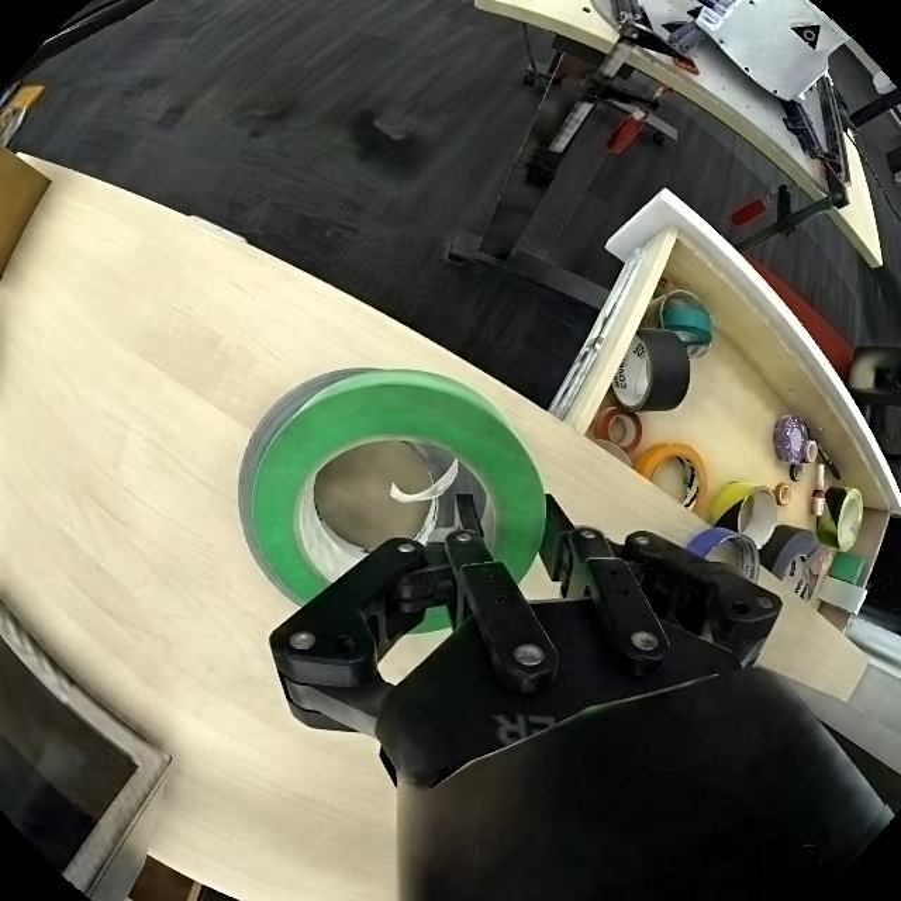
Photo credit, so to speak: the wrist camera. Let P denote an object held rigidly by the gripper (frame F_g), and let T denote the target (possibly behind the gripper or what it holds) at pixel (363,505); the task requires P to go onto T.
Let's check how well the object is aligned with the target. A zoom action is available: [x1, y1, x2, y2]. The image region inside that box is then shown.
[180, 220, 710, 750]
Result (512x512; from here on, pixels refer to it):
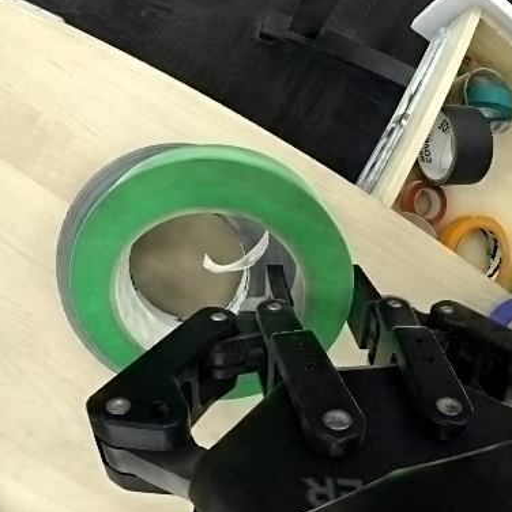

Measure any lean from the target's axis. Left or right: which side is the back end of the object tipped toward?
Left

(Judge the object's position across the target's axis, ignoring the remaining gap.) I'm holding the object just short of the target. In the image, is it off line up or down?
up

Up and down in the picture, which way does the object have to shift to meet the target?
Down

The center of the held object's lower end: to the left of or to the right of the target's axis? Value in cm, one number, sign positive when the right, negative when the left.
1.86

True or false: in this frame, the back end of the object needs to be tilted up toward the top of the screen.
True

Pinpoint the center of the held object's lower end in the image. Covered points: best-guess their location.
[210, 272]

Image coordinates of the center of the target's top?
[176, 275]

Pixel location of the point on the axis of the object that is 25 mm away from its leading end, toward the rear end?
[205, 303]

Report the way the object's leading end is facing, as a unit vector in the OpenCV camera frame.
[-0.04, -0.37, 0.93]

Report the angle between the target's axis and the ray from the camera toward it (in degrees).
13°

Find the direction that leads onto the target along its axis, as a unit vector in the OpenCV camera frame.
[-0.09, -0.05, 0.99]

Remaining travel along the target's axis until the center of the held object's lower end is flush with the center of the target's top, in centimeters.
Unclear from nearly end-on: about 1.60 to 3.70 cm. A look from the side would settle it.

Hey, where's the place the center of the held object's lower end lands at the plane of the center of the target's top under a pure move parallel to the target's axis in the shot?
[212, 263]

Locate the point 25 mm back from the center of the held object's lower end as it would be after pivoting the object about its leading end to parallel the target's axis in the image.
[207, 283]
